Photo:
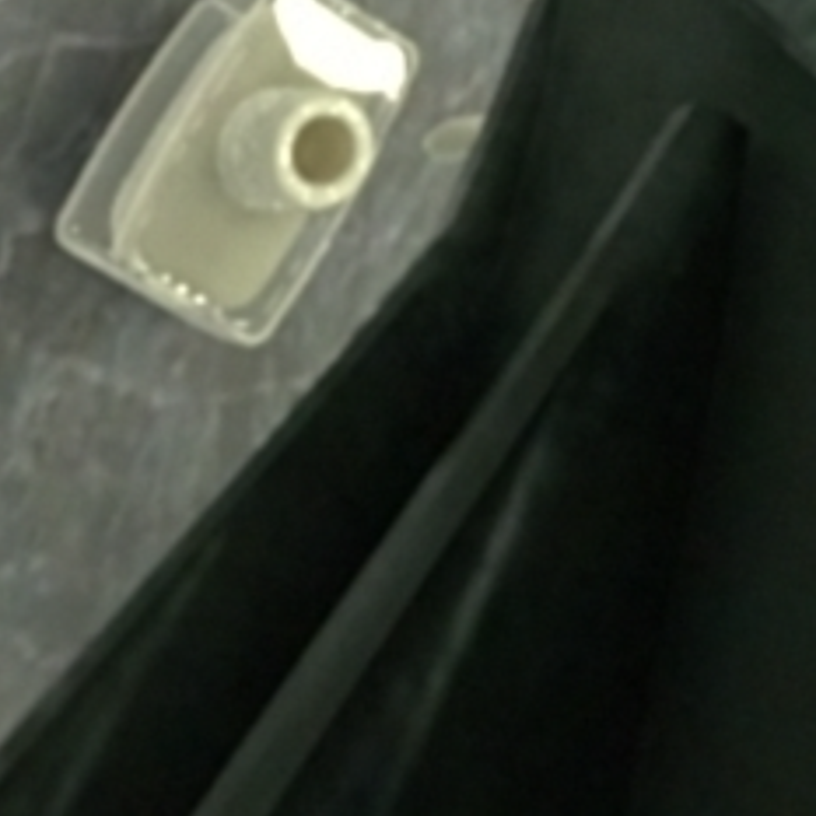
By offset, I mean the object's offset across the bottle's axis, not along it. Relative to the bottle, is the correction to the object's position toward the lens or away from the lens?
Toward the lens

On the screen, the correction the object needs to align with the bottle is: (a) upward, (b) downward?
(b) downward

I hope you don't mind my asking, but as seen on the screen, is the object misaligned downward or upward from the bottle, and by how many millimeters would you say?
Upward, 0.6 mm

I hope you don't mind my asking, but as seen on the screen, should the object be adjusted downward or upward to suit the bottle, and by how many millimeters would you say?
Downward, 0.6 mm
